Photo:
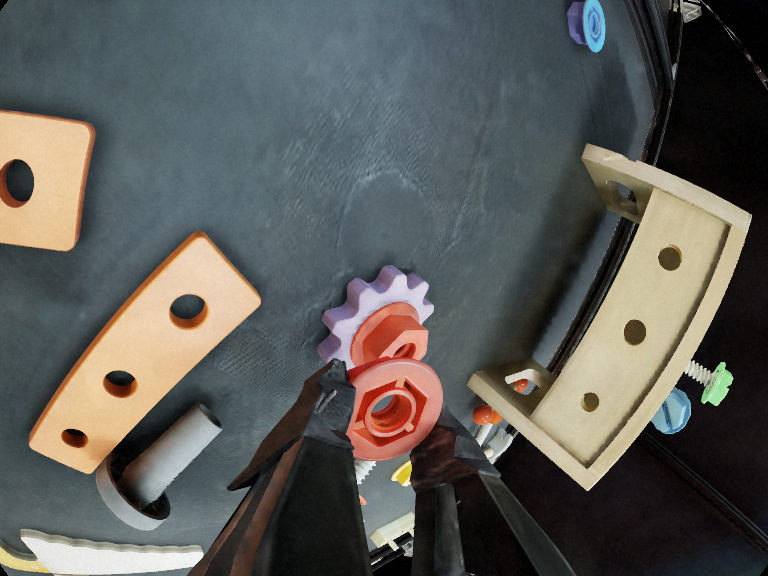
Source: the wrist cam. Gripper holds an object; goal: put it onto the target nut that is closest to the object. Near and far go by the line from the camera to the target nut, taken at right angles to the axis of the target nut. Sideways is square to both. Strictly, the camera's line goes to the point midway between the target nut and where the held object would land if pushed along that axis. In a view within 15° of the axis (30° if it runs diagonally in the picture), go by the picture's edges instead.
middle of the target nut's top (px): (403,356)
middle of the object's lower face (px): (375,394)
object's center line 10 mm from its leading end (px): (388,410)
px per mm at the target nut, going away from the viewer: 1.3
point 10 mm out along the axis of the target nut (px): (419,371)
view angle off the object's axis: 36.7 deg
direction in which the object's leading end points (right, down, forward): [-0.40, -0.18, 0.90]
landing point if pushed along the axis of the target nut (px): (349,364)
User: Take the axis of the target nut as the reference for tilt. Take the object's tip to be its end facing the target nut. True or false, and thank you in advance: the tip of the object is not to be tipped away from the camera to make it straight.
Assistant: True
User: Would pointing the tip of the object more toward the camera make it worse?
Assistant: No
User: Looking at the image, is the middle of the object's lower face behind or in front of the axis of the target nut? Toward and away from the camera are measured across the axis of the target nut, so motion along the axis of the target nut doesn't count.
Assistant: in front
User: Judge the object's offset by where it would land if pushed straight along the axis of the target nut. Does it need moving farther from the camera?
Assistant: Yes.
